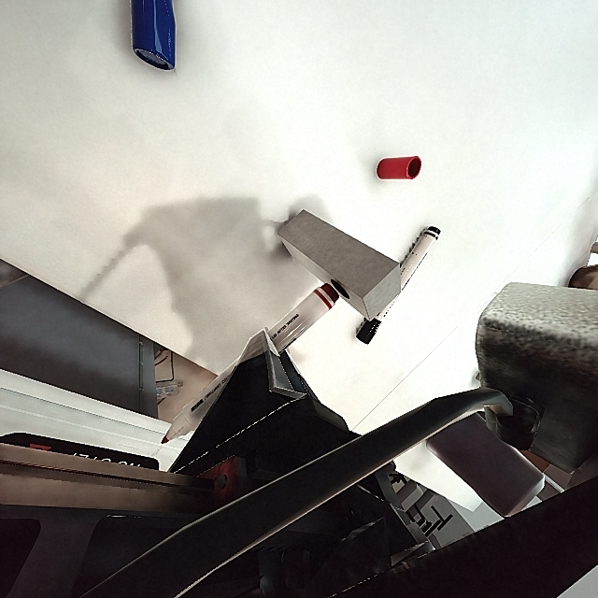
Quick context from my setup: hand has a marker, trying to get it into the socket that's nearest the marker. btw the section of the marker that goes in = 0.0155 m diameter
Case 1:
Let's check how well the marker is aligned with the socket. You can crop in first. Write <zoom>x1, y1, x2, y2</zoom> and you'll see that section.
<zoom>270, 260, 380, 370</zoom>
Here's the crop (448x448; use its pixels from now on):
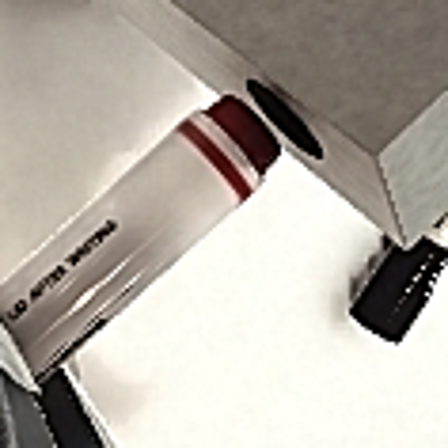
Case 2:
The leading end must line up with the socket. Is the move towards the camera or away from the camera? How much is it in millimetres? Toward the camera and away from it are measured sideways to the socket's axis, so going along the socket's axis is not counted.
Unclear from this view: probably between 7.0 mm towards and 4.0 mm away. A closer look or another angle would help.
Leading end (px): (257, 123)
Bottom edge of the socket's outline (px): (322, 159)
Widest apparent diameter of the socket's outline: 110 px
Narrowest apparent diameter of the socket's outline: 23 px
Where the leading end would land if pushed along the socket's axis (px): (270, 111)
